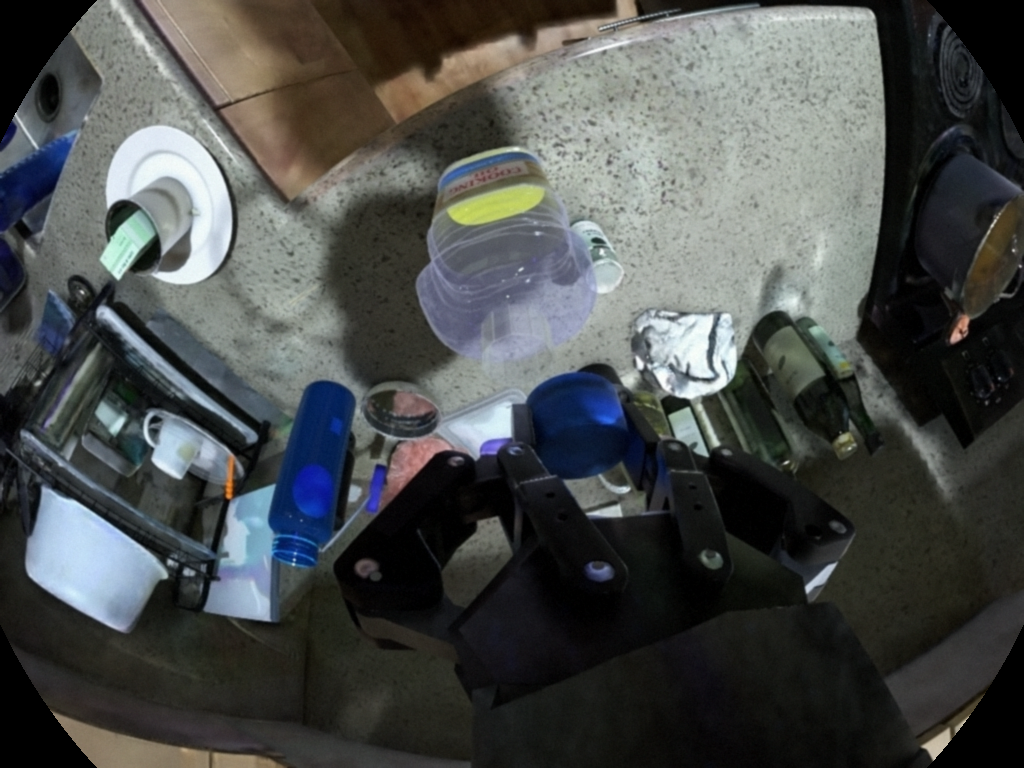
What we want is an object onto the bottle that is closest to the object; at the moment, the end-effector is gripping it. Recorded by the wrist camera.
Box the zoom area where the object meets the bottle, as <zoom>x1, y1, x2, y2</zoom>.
<zoom>390, 270, 680, 560</zoom>
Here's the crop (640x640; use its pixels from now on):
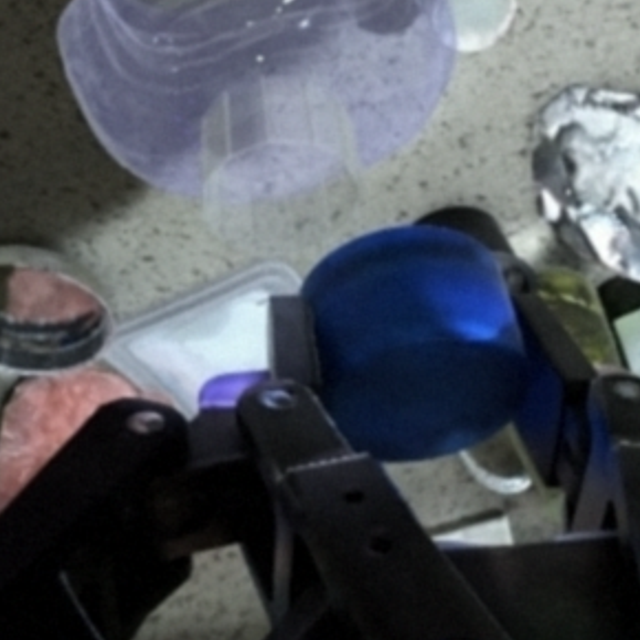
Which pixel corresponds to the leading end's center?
(399, 296)
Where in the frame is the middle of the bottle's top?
(282, 201)
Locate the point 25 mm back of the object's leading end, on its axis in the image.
(419, 401)
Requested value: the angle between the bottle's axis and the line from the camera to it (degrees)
45°
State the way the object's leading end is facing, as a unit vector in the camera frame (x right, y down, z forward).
[-0.05, -0.73, 0.68]
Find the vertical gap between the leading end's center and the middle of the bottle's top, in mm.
28.1 mm
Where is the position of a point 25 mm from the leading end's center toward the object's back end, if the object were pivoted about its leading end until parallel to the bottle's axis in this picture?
(421, 402)
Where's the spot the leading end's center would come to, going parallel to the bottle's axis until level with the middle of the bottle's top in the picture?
(377, 197)
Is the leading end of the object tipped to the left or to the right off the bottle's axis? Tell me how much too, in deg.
Right, 1°
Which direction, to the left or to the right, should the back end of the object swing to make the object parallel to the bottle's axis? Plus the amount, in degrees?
Right, 1°
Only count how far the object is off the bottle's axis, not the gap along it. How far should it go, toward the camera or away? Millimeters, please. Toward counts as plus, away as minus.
+3.9 mm
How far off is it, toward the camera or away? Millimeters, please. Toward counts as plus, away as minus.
-3.9 mm
